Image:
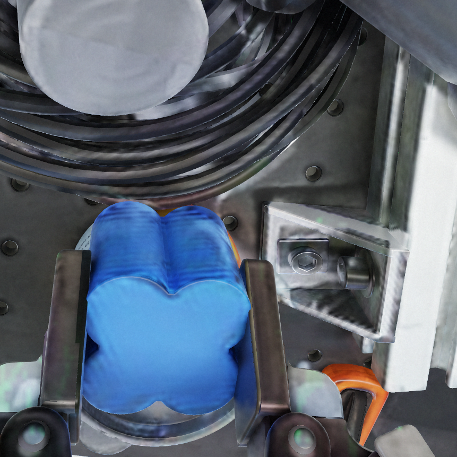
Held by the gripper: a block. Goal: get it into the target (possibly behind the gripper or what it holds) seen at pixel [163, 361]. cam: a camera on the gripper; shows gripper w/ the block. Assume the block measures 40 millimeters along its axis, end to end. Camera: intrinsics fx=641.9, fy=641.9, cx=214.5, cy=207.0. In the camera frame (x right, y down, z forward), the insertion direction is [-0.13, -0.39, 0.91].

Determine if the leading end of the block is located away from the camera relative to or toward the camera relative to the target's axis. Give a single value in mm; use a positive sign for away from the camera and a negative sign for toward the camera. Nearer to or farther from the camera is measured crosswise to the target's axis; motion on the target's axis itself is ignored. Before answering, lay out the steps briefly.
Leading end at (157, 263), target at (163, 361)
Gap along the axis ≈ 1.2 mm
Pushed straight in, it lands at (156, 261)
Its miss has a component of 99.7 px toward the camera
Scale that way ≈ 2.96 px/mm
Offset = 99.7 / 2.96 = 33.7 mm
So: -33.7
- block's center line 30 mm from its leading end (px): (162, 324)
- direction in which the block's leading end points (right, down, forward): [-0.13, -0.40, 0.91]
